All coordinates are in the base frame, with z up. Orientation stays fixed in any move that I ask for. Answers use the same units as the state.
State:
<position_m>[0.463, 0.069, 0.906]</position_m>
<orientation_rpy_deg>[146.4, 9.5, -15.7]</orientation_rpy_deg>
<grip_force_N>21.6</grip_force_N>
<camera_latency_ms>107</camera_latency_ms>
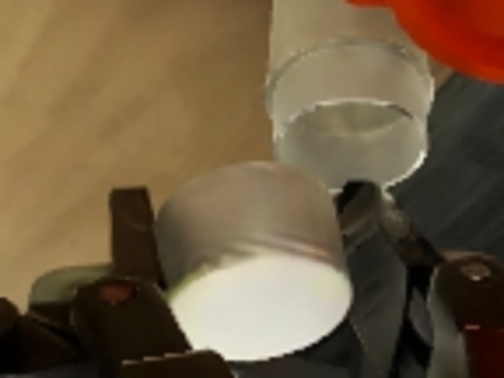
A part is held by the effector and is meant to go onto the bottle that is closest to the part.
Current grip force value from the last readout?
21.6 N
